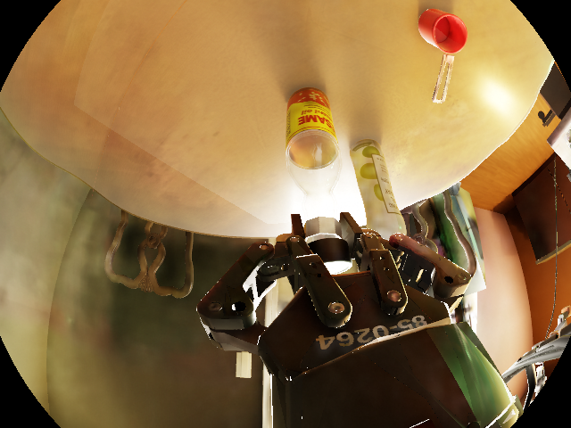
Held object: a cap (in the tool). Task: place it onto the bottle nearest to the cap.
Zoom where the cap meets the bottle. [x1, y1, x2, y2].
[280, 200, 380, 300]
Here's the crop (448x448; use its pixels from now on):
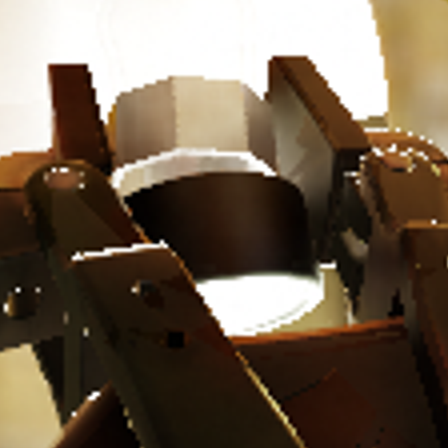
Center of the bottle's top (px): (191, 186)
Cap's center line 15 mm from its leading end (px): (211, 303)
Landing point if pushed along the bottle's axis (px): (194, 171)
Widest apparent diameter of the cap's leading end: 215 px
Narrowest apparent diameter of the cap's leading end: 82 px
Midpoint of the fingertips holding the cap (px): (173, 111)
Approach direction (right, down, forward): [0.02, -0.86, 0.52]
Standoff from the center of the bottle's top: 7.9 mm
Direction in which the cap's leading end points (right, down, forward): [-0.07, -0.84, 0.54]
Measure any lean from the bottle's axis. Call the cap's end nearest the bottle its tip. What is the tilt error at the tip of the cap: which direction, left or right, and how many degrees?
Left, 5°
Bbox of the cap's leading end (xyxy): [90, 166, 302, 256]
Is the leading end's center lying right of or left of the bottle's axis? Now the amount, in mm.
Right, 0.7 mm
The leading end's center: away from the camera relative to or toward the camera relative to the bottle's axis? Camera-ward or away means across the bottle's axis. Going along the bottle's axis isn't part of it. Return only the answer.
Toward
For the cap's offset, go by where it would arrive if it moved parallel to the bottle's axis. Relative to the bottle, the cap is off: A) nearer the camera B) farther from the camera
A
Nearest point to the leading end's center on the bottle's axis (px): (194, 229)
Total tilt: 5°
